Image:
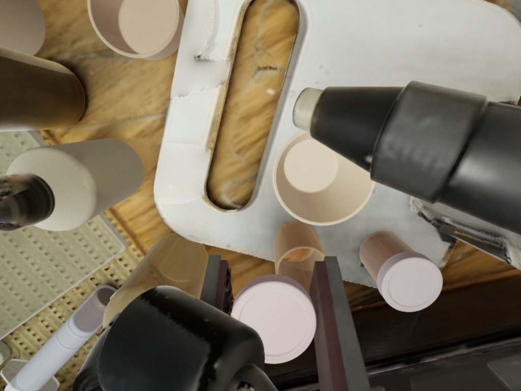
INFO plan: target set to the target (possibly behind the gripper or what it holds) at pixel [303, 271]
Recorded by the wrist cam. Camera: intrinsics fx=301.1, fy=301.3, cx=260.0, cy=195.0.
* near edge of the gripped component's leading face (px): (265,274)

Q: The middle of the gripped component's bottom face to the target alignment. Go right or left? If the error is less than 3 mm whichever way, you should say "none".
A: right
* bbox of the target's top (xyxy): [275, 246, 331, 296]
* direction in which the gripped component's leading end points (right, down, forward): [0.02, -0.08, 1.00]
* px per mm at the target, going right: 2.6
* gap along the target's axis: 29.6 mm
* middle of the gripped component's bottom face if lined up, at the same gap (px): (317,322)

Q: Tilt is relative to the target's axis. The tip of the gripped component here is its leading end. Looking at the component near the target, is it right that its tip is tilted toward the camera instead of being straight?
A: No

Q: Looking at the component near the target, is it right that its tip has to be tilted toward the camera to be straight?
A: Yes
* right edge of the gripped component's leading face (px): (313,306)
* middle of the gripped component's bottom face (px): (272,313)
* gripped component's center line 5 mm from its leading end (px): (273,322)
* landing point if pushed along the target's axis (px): (269,265)

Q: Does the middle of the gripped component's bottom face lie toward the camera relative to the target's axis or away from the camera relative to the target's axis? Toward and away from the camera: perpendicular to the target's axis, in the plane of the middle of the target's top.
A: toward

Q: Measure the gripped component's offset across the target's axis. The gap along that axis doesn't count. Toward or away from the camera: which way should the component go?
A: Away from the camera
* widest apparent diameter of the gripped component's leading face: 82 px
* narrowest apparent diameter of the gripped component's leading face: 78 px
